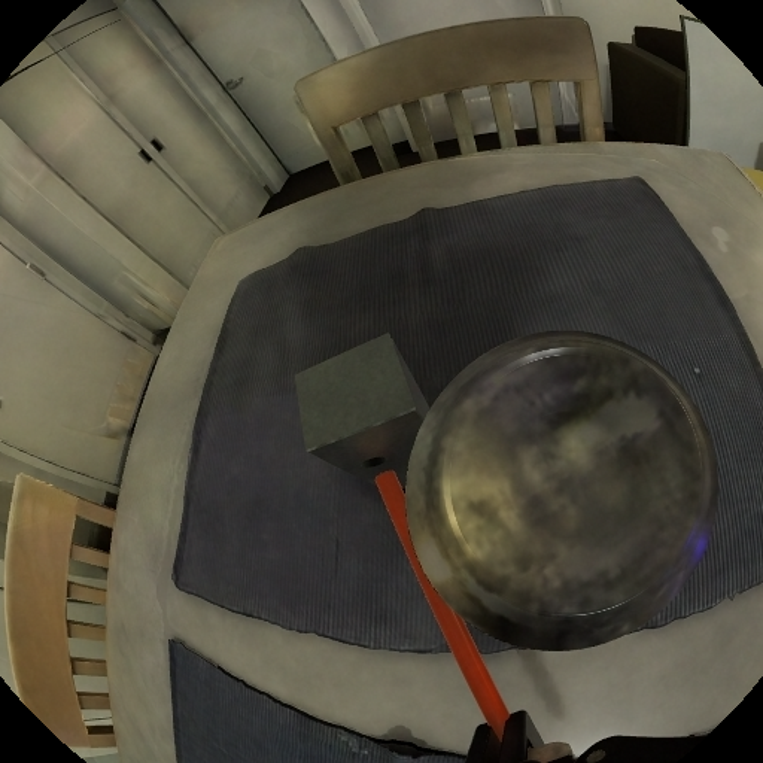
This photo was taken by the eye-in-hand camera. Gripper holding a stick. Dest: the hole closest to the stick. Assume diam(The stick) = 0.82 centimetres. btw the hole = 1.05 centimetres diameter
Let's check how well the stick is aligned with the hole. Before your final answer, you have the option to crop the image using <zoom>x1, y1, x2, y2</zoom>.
<zoom>300, 410, 450, 560</zoom>
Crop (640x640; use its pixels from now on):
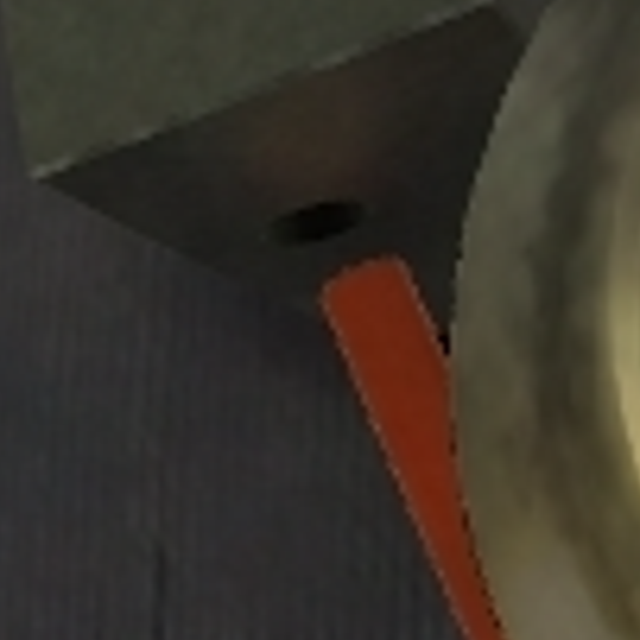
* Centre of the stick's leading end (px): (361, 279)
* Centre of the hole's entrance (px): (317, 223)
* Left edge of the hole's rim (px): (262, 237)
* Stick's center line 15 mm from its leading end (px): (425, 426)
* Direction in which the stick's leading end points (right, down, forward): [-0.37, -0.74, 0.57]
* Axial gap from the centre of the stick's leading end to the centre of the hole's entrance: 6.4 mm
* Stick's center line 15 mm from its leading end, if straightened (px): (405, 435)
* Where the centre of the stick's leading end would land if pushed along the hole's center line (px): (344, 216)
